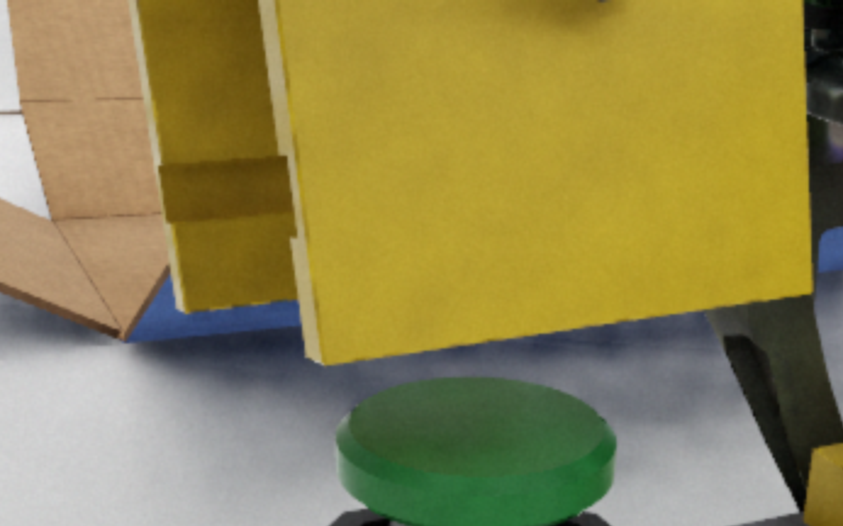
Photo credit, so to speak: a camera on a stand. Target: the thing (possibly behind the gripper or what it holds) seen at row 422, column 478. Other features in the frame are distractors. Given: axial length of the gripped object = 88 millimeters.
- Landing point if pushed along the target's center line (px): [463, 424]
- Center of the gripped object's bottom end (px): [465, 302]
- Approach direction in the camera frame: [-0.07, 0.90, 0.43]
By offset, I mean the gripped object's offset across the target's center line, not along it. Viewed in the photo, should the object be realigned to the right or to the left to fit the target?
Right
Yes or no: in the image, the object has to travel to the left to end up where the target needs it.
No
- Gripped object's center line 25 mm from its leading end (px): [441, 63]
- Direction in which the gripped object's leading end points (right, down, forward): [0.07, 0.96, 0.26]
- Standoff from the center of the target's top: 14.4 mm
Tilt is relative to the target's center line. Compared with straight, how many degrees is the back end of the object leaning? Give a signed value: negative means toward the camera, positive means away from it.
+11°
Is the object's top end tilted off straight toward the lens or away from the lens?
Away from the lens, 11 degrees.
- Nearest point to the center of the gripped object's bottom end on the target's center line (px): [481, 301]
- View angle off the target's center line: 67°
